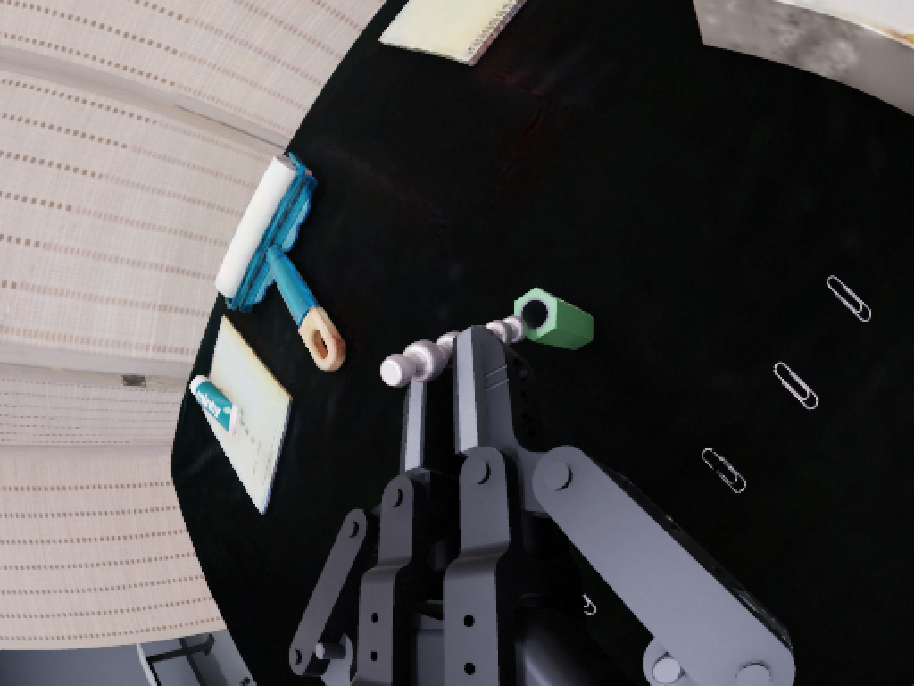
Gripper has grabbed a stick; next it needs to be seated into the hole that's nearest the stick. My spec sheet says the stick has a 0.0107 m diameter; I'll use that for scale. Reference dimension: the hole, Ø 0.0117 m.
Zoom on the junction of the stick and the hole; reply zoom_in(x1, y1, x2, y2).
zoom_in(400, 230, 580, 410)
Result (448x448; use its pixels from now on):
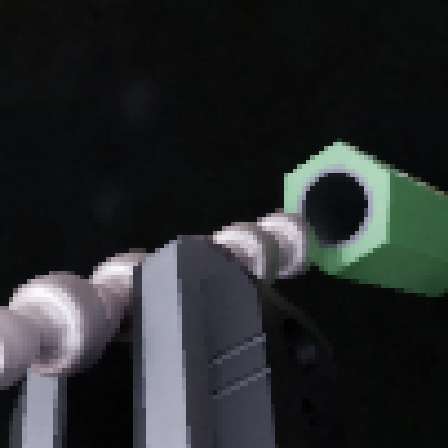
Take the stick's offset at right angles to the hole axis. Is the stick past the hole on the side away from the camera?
Yes
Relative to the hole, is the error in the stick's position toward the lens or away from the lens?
Away from the lens
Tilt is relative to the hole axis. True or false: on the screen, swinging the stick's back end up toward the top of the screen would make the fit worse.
False
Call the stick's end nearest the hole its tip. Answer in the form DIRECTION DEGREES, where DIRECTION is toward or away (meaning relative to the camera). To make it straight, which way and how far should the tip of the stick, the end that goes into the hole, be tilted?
toward 9.8
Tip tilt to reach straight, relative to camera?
9.8° toward the camera.
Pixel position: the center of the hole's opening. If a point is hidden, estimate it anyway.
(334, 207)
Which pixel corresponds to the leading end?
(287, 243)
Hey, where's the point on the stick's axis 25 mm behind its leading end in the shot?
(221, 267)
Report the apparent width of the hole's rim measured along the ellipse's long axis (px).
72
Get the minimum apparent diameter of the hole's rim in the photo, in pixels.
64
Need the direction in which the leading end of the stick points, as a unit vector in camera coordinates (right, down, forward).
[0.49, -0.16, 0.85]
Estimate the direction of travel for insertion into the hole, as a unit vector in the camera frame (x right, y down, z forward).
[0.59, 0.08, 0.81]
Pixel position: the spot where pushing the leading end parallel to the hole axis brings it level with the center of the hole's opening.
(297, 246)
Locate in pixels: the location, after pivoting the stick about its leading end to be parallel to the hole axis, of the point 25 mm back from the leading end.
(204, 223)
